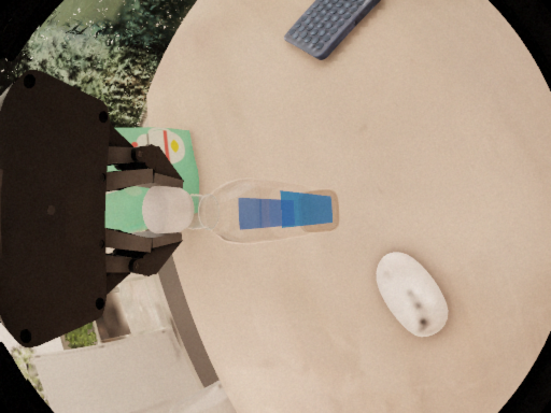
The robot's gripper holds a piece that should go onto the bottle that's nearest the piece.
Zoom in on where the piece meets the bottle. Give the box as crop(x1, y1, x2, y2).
crop(130, 140, 240, 250)
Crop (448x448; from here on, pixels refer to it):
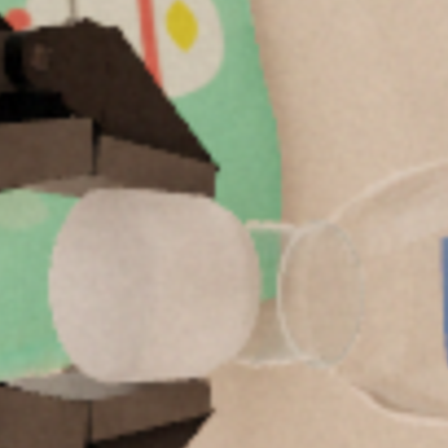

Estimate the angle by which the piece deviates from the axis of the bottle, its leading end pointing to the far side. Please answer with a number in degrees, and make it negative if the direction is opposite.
15

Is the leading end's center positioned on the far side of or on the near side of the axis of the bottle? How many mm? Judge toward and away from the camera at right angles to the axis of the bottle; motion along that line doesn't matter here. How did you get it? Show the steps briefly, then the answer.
Leading end at (205, 285), bottle at (246, 294)
Gap along the axis ≈ 8.8 mm
Pushed straight on, it lands at (247, 285)
Its miss has a component of 0.6 px to the near side
Scale that way ≈ 2.63 px/mm
Offset = 0.6 / 2.63 = 0.2 mm
So: 0.2 mm to the near side
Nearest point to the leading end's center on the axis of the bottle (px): (205, 294)
